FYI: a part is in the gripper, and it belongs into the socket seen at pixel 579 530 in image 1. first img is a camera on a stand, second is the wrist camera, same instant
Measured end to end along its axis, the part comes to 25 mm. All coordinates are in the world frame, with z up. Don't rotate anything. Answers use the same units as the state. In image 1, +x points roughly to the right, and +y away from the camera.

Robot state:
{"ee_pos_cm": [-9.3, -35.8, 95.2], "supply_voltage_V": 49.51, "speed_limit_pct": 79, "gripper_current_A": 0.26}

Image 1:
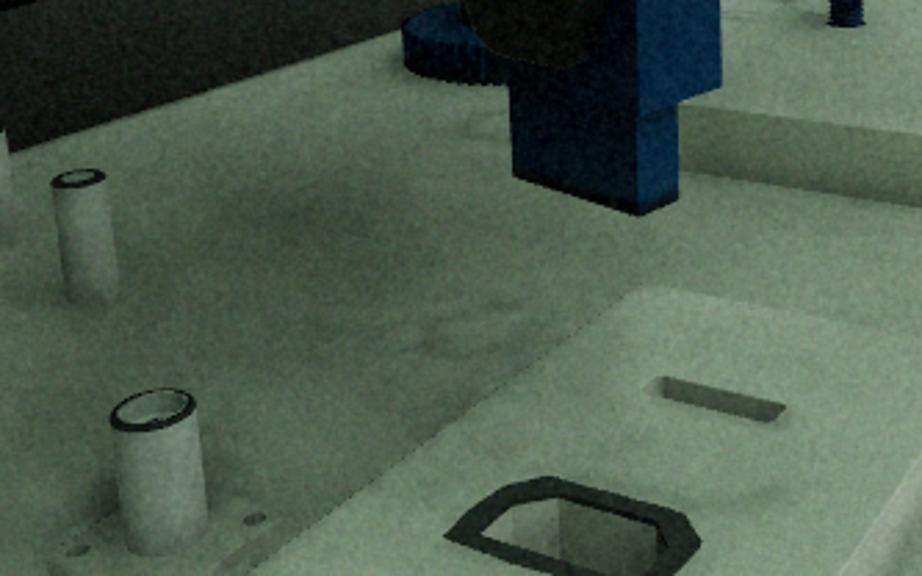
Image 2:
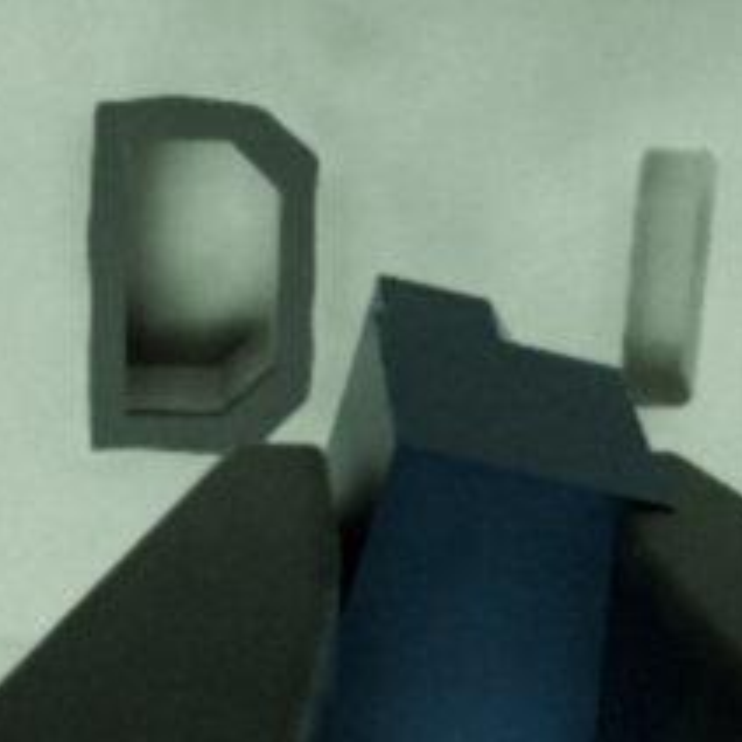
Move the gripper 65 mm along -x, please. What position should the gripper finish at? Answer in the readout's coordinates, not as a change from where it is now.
[-15.8, -35.8, 95.2]
